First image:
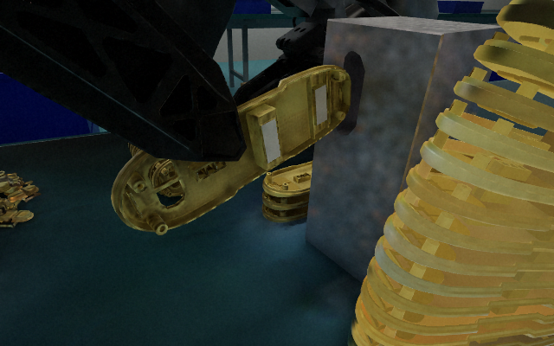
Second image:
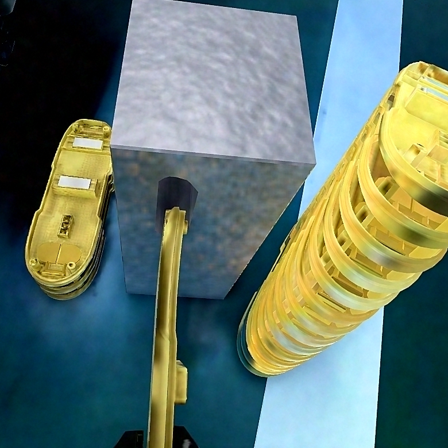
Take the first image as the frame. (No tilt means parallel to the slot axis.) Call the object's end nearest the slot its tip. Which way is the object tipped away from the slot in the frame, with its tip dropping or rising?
rising
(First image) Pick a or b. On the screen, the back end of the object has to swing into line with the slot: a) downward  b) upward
b
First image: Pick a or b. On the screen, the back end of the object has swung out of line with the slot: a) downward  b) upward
a
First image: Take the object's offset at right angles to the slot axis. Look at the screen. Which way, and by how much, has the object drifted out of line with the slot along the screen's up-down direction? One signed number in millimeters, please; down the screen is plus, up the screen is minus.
-2.9 mm
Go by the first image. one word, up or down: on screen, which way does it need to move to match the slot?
down
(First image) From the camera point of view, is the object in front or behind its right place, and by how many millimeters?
In front, 1.2 mm
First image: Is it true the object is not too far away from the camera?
Yes
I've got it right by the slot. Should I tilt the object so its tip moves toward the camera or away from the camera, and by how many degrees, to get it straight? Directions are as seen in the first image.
Tip away from the camera, 4°
